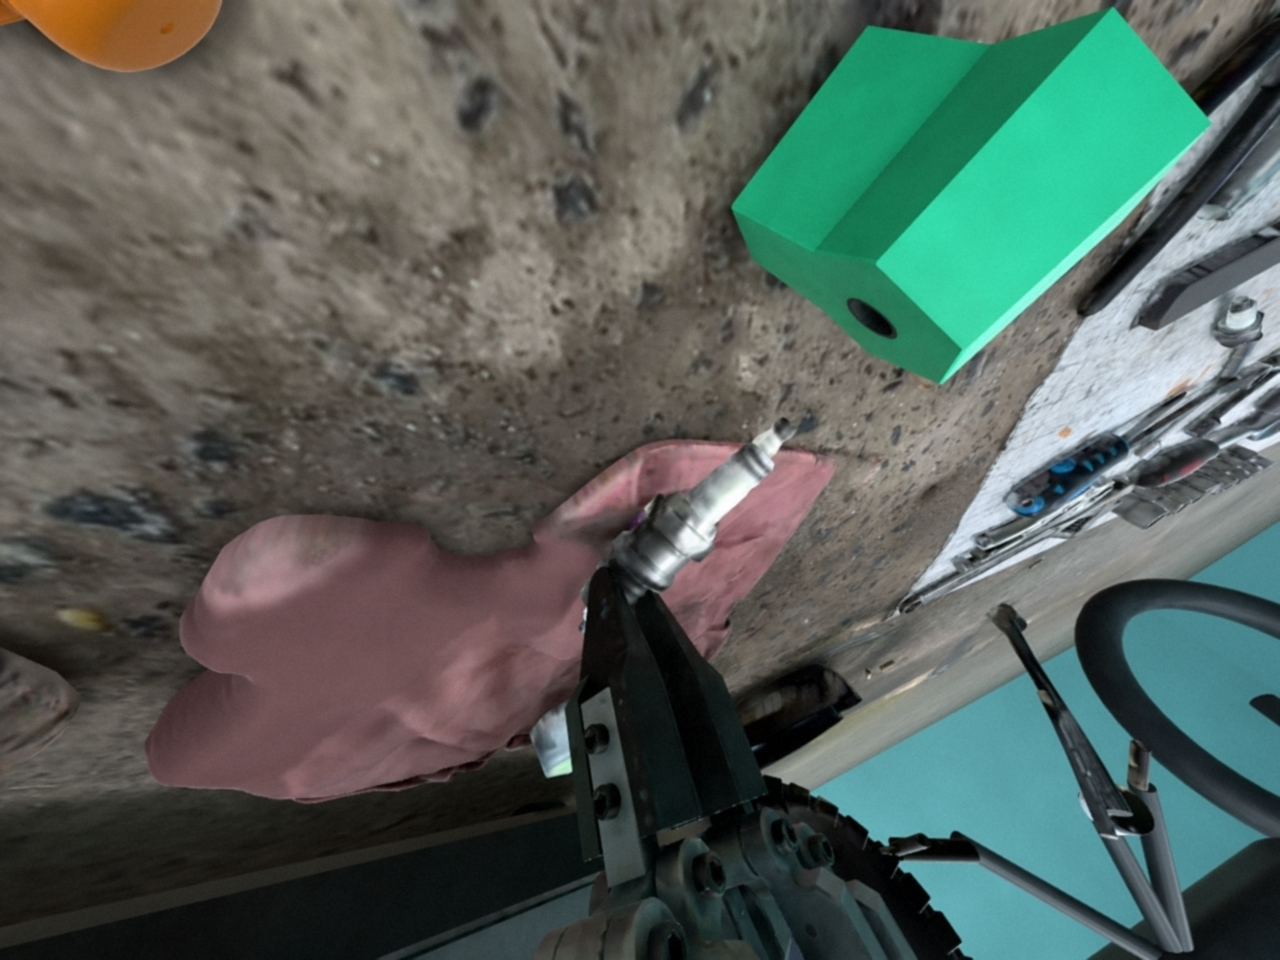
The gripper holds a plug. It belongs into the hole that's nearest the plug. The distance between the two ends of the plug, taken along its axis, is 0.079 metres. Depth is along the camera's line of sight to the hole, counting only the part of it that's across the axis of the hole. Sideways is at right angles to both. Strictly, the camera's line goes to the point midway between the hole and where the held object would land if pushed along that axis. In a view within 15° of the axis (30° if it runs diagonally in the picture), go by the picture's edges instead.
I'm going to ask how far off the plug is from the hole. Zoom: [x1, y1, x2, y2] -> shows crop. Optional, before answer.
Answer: [630, 200, 990, 560]
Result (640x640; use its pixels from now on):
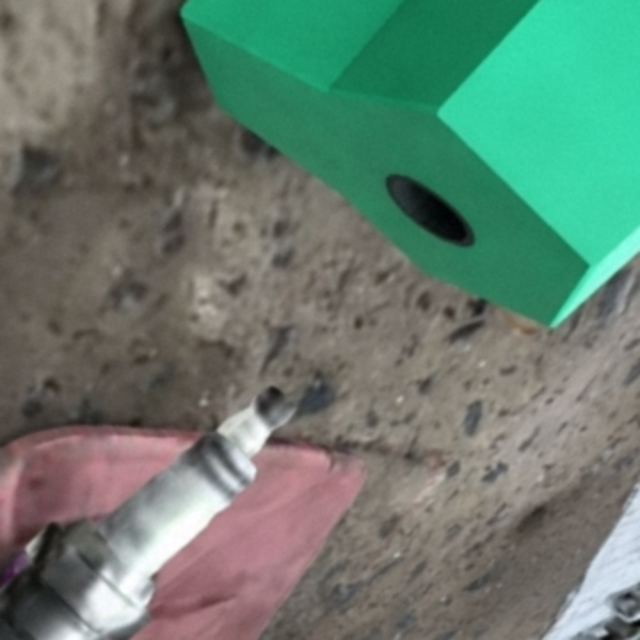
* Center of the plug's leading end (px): (282, 397)
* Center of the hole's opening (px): (428, 211)
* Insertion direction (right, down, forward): [0.63, -0.71, -0.30]
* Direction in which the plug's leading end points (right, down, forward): [0.69, -0.71, -0.12]
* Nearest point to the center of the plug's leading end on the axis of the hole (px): (262, 382)
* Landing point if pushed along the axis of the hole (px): (461, 216)
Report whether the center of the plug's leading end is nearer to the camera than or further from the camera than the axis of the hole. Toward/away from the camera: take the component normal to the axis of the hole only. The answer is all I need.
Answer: Nearer
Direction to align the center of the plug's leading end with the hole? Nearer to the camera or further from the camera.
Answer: Further
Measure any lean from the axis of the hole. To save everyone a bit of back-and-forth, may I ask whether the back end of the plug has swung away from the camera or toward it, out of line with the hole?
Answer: Toward
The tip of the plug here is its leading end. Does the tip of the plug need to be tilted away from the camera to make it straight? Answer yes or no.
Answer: no
